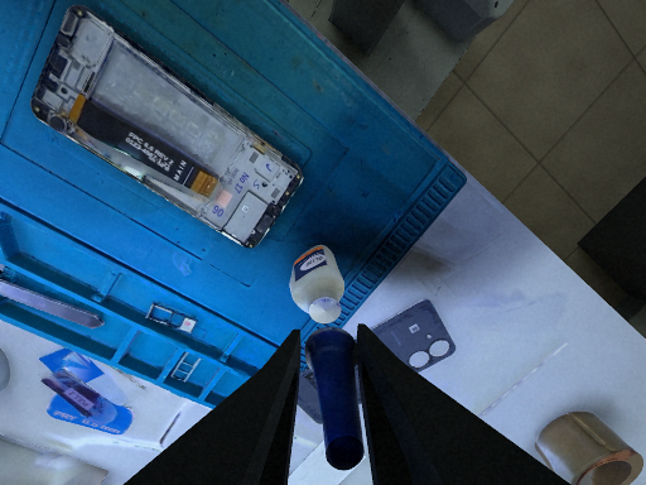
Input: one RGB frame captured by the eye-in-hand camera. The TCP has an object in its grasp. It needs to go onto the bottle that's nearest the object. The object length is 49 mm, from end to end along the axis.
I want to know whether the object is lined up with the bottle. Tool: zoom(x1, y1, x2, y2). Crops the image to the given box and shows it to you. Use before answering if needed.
zoom(180, 205, 460, 485)
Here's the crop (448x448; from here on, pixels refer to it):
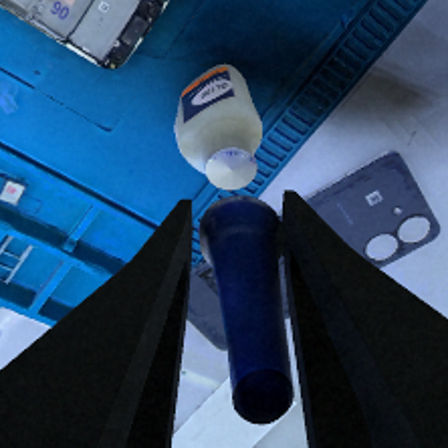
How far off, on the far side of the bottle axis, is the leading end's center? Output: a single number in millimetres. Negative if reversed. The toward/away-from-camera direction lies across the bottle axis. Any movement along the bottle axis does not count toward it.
0.1
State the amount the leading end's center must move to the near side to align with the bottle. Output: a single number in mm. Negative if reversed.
0.1
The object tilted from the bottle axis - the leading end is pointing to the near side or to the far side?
far side
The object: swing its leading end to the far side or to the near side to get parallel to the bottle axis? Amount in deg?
10° to the near side
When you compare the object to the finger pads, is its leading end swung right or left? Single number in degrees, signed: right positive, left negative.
-3
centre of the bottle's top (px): (231, 169)
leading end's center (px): (240, 229)
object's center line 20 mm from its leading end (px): (247, 280)
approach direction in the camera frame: [-0.08, -0.30, 0.95]
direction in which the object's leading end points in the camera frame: [-0.05, -0.14, 0.99]
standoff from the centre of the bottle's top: 28.9 mm
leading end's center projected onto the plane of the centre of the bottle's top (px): (230, 170)
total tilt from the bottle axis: 10°
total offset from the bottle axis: 0.3 mm
